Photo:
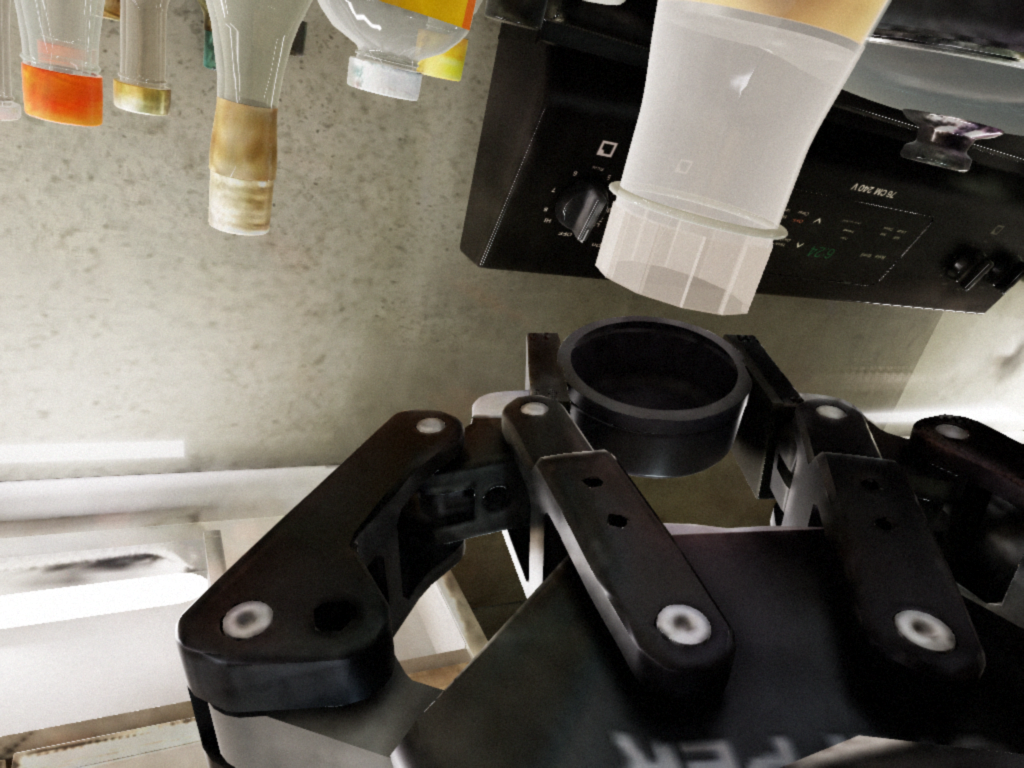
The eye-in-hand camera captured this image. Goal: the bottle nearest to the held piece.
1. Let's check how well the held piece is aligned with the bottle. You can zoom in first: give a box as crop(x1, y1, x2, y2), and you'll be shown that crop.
crop(490, 180, 830, 520)
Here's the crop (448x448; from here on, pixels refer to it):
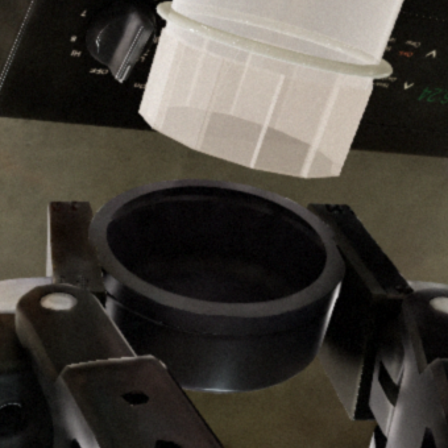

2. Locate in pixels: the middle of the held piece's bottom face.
(215, 238)

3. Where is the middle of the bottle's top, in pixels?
(239, 138)

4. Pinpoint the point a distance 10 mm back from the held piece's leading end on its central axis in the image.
(207, 288)

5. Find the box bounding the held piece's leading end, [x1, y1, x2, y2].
[88, 177, 346, 315]

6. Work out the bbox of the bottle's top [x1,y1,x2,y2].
[140, 103, 342, 178]

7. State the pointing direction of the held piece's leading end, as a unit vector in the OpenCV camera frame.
[0.01, -0.82, -0.57]

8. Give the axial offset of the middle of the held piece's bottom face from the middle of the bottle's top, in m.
0.0136 m

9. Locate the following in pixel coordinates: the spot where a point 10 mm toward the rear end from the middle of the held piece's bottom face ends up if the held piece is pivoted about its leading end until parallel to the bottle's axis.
(196, 292)

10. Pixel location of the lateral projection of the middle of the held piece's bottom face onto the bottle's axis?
(215, 210)

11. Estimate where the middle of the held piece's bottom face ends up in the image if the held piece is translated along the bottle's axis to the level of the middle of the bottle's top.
(242, 160)

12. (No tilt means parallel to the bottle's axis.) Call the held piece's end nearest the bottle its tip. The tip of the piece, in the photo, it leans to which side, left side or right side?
left

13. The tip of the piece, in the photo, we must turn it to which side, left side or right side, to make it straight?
right

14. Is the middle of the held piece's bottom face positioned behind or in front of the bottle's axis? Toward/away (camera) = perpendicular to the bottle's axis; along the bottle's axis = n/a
In front

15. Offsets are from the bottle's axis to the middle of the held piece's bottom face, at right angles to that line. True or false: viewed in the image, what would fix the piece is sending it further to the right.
False

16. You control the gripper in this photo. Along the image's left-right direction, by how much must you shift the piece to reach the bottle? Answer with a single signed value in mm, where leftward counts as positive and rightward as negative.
+1.5 mm

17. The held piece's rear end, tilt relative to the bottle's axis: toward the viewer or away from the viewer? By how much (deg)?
Away, 14°

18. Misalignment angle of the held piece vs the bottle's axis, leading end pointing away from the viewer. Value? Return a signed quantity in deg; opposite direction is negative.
-14
